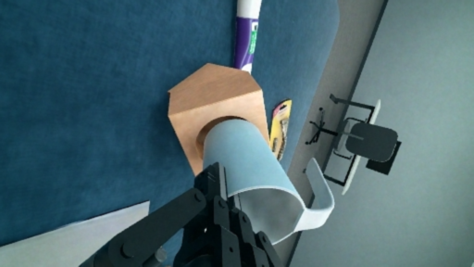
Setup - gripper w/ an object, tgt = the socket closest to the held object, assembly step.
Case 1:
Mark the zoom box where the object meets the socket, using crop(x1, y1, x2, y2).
crop(140, 67, 340, 267)
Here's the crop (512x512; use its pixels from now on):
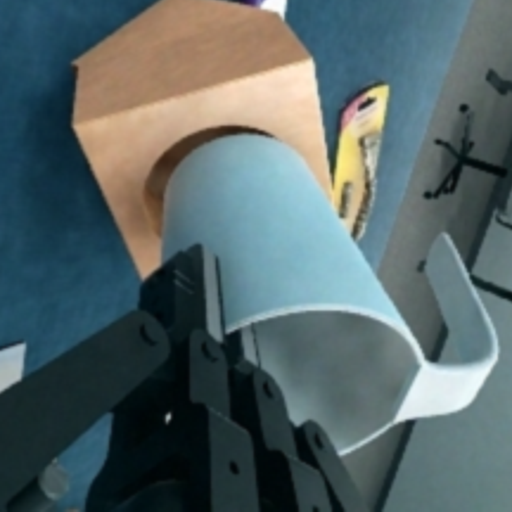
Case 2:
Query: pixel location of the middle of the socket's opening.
[224, 196]
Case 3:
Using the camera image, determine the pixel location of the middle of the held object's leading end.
[238, 196]
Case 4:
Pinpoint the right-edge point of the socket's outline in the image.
[301, 172]
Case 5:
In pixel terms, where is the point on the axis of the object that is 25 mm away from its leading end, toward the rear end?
[248, 232]
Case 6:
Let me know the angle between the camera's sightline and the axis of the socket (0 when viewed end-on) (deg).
37
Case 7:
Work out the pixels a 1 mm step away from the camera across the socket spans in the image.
1.8
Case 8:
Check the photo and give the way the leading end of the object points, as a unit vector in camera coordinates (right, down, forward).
[-0.17, -0.56, 0.81]
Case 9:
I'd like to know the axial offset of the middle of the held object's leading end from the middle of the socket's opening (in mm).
1.7
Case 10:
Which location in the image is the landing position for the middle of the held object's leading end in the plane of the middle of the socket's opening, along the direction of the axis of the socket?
[238, 193]
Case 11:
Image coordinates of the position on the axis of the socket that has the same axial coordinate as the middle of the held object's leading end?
[225, 198]
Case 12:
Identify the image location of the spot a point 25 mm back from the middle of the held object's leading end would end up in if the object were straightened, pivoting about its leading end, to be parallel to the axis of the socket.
[250, 232]
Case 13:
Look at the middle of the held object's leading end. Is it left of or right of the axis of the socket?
Right
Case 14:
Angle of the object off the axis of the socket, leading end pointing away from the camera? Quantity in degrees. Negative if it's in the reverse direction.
0
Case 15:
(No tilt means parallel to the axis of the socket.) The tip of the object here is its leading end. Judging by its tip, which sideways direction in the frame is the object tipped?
Right
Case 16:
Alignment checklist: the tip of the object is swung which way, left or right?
right
